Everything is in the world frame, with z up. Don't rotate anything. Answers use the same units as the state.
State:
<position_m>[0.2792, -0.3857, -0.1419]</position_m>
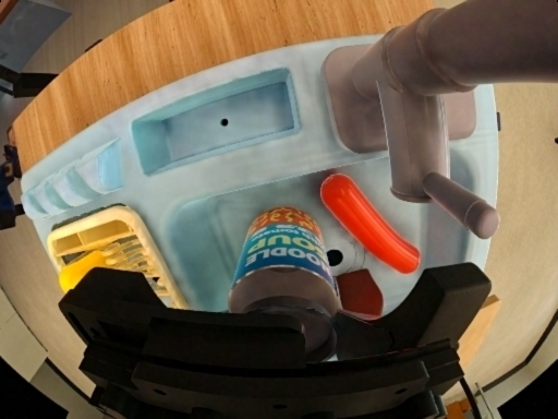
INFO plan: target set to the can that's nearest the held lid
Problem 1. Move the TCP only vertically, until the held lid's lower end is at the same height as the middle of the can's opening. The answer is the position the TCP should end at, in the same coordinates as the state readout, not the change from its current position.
[0.2792, -0.3857, -0.1432]
